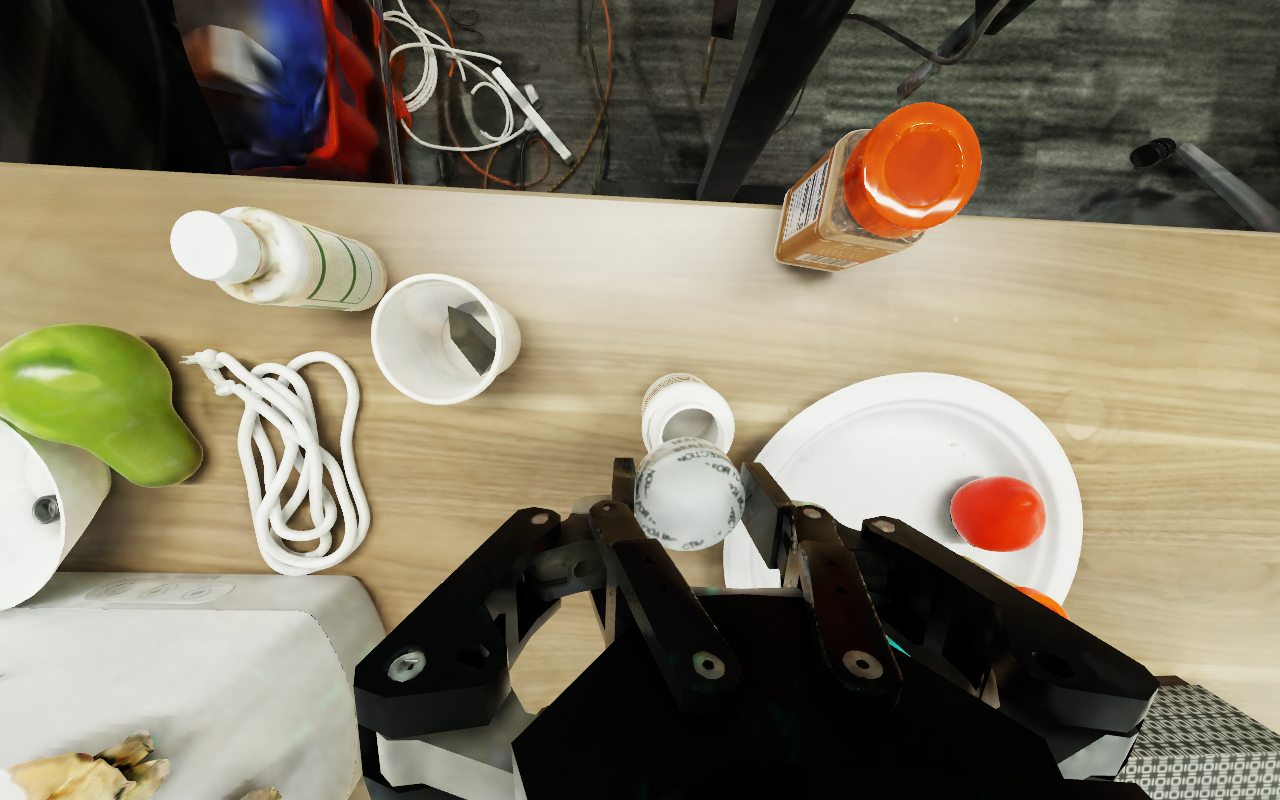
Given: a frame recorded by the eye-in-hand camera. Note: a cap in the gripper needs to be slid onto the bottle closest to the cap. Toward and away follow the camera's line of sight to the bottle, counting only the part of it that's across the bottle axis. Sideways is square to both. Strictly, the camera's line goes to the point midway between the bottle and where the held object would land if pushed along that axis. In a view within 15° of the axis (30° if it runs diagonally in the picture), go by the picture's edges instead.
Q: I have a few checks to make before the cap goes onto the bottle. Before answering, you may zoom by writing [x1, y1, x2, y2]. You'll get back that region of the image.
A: [530, 360, 750, 580]
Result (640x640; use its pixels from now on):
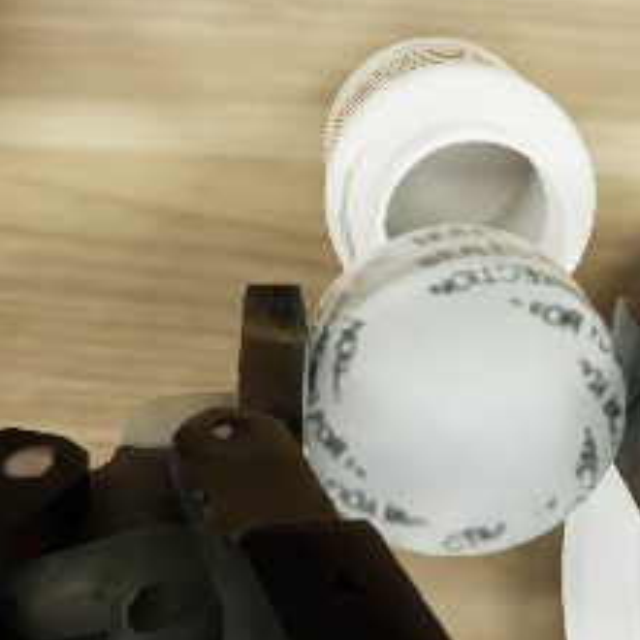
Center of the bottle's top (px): (474, 230)
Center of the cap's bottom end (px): (448, 358)
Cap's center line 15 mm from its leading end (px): (468, 413)
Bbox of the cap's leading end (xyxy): [302, 221, 592, 486]
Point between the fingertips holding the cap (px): (448, 349)
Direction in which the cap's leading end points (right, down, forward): [-0.07, -0.27, 0.96]
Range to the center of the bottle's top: 20.4 cm
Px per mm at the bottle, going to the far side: 6.3
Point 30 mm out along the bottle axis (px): (500, 283)
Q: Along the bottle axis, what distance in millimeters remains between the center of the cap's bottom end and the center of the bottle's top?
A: Can't tell exactly from nearly end-on: probably 18 to 39 mm. A side view would help.
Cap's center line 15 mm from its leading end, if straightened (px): (460, 398)
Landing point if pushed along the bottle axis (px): (429, 292)
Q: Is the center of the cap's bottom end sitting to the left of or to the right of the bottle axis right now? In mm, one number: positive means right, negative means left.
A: -9.9
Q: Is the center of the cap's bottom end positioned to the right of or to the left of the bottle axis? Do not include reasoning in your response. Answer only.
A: Left
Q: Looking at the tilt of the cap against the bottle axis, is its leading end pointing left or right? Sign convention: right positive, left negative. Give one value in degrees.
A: -1
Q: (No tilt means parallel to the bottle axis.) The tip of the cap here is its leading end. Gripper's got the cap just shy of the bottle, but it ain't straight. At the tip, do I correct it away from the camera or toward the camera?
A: Away
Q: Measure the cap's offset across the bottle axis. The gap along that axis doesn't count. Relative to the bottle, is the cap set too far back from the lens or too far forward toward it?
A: Too far back from the lens, 6.9 mm.
